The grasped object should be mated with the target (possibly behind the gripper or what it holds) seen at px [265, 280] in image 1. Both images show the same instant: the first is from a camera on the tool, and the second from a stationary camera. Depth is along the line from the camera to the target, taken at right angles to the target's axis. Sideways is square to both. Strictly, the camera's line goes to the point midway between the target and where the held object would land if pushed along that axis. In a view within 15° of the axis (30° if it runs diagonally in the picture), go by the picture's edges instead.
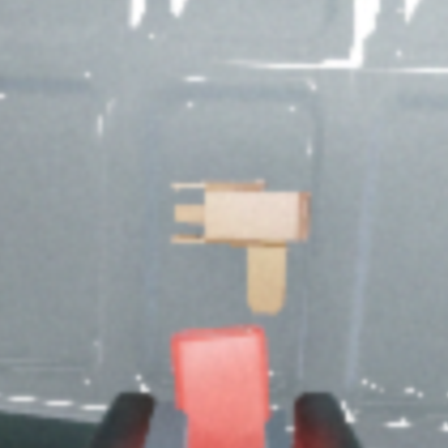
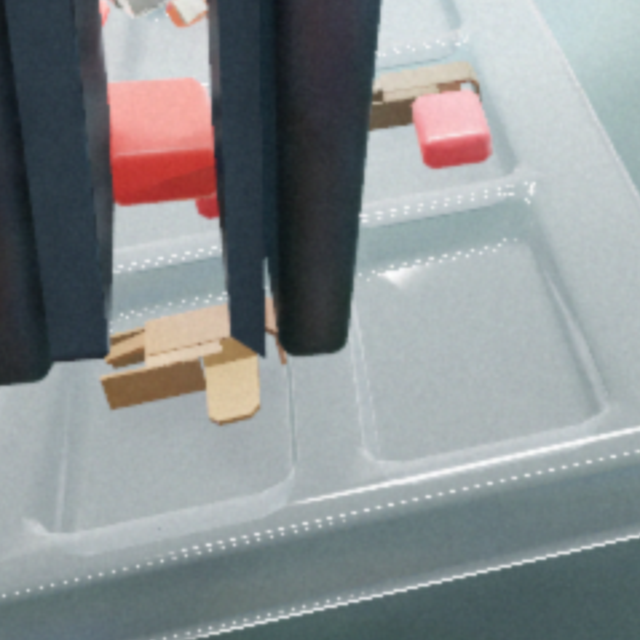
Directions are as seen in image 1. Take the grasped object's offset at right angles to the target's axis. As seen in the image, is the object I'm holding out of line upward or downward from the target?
downward
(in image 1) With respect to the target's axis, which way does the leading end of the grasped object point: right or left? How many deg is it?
10 deg left
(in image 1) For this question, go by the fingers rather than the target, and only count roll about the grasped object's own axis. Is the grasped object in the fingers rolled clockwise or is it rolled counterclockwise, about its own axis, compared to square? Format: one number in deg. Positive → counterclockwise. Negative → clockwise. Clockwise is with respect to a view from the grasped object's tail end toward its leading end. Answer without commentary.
+4
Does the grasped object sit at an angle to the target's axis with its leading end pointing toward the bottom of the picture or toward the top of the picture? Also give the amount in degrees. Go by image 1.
2 deg up
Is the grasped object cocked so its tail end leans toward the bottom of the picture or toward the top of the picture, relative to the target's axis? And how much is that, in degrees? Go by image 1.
2 deg down
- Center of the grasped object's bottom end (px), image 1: [223, 385]
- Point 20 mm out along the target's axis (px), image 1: [234, 311]
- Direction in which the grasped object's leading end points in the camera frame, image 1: [0.05, -0.32, 0.94]
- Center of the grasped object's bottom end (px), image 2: [160, 168]
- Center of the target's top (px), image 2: [232, 388]
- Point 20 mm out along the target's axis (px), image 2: [176, 189]
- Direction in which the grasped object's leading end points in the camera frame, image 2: [-0.10, 0.86, 0.49]
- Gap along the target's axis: 25 mm
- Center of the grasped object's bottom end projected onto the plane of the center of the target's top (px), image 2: [235, 432]
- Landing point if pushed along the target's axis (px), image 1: [264, 328]
